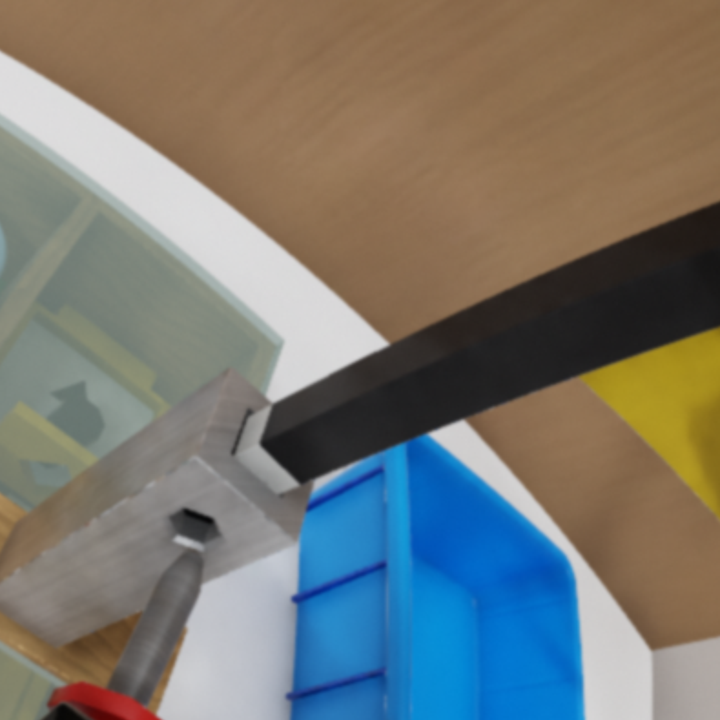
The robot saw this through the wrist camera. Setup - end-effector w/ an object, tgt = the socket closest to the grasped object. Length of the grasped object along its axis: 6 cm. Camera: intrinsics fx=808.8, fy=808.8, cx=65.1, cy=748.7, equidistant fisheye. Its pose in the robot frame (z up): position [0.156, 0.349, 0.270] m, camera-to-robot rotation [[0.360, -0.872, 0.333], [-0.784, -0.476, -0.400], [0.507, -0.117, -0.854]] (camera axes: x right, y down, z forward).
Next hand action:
Swing the object's tail end 4° right, pivoting on its leading end. Shift the object 1.4 mm left and 0.8 mm away from the camera. Then slide it straight in.

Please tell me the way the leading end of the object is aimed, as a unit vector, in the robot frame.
[1.00, -0.05, 0.06]

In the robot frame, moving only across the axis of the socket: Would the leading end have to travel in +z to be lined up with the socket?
No

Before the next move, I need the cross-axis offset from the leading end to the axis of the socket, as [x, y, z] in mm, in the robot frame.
[0.0, 0.8, -1.4]

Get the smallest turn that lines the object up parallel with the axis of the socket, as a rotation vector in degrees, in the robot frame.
[0, 4, 3]

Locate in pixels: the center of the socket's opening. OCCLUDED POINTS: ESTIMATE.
(193, 529)

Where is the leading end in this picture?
(193, 557)

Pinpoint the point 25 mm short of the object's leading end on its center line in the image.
(122, 704)

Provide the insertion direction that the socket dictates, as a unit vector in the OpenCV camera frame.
[0.36, -0.87, 0.33]

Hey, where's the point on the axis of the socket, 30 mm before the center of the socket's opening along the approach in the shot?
(126, 704)

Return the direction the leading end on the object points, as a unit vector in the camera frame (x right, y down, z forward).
[0.43, -0.85, 0.30]

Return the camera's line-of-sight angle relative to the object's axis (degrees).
57°

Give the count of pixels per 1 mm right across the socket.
6.9

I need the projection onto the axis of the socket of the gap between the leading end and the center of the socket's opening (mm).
5.3 mm

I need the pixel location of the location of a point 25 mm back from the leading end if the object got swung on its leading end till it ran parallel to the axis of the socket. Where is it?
(136, 707)

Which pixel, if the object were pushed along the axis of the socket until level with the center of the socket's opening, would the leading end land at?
(203, 530)
